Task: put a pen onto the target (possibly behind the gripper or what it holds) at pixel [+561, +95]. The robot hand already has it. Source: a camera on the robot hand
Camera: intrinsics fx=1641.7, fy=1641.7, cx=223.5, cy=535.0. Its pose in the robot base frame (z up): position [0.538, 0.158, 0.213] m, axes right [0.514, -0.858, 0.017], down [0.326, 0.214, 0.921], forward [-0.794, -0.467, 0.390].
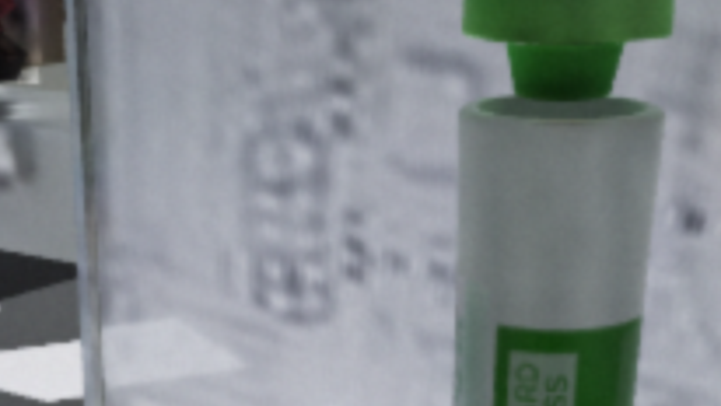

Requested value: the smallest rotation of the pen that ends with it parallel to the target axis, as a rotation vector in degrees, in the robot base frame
[0, 0, 0]
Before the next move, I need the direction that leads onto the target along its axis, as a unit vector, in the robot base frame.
[0.00, 0.00, -1.00]
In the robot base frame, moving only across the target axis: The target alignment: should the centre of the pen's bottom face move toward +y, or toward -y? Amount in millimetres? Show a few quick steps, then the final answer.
Move to the right ≈ 0.0 mm, along [0.67, -0.74, 0.00]
Move further from the camera ≈ 3.4 mm, along [-0.74, -0.67, 0.00]
y: 0.0 × -0.74 + 3.4 × -0.67 = -2.3 mm
Answer: -y, 2.3 mm
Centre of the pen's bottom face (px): (561, 106)
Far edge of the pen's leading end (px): (561, 91)
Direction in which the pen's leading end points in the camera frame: [-0.02, -0.92, -0.39]
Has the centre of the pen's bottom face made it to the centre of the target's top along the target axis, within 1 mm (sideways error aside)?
Yes
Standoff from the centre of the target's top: 0.4 mm
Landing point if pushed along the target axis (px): (561, 100)
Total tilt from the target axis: 0°
